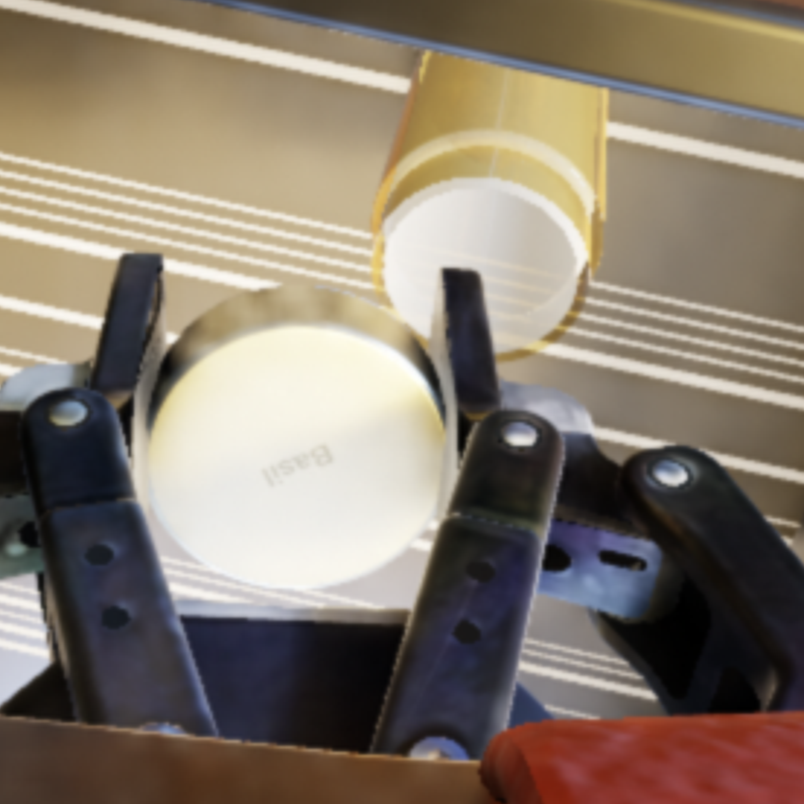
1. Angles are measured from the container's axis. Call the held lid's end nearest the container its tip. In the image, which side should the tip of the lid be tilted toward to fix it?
Right

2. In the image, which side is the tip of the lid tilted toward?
Left

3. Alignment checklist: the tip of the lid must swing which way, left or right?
right

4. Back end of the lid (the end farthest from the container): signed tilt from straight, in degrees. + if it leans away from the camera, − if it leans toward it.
-12°

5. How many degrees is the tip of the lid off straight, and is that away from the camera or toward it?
12°, away from the camera

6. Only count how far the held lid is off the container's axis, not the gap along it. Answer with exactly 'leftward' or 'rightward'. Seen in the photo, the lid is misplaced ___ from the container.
leftward

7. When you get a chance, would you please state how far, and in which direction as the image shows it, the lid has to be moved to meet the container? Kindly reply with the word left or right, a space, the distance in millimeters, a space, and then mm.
right 23.4 mm
